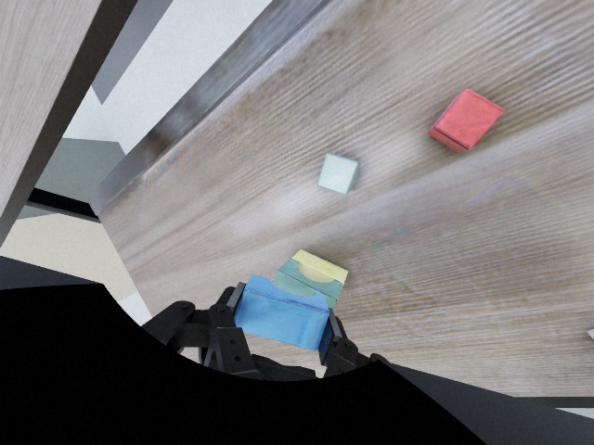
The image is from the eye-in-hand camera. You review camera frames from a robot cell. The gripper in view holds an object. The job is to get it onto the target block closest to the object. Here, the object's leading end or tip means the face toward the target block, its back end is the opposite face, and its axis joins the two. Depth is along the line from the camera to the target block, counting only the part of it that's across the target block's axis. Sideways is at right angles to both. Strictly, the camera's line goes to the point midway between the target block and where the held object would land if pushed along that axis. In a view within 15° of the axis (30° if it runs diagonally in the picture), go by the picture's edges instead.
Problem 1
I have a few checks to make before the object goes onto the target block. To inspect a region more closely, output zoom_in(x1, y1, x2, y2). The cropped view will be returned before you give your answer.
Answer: zoom_in(220, 190, 390, 360)
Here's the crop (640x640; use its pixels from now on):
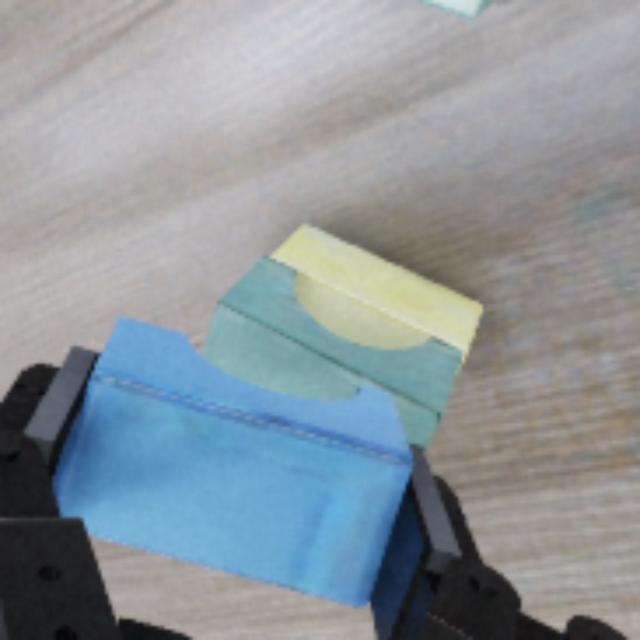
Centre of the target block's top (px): [306, 401]
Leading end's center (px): [236, 418]
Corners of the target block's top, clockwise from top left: [214, 298], [442, 414], [399, 508], [187, 391]
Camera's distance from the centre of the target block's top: 21.2 cm
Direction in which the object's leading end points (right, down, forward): [-0.05, -0.08, 1.00]
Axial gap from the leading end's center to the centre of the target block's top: 27 mm
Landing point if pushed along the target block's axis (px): [283, 356]
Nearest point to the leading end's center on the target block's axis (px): [262, 470]
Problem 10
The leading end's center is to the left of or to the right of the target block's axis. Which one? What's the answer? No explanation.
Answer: Left
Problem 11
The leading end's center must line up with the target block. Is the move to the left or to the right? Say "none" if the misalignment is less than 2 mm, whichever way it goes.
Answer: Right
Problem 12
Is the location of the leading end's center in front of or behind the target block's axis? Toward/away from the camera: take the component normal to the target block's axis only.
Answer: In front
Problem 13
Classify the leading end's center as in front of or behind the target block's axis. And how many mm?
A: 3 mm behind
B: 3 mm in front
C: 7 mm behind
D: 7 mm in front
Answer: D
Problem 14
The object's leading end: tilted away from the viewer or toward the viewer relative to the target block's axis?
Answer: Away
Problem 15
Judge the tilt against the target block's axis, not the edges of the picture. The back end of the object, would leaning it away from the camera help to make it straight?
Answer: Yes
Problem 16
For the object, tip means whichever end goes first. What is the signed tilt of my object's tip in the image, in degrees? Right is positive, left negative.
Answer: -16°
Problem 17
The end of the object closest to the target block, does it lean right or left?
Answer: It leans left.
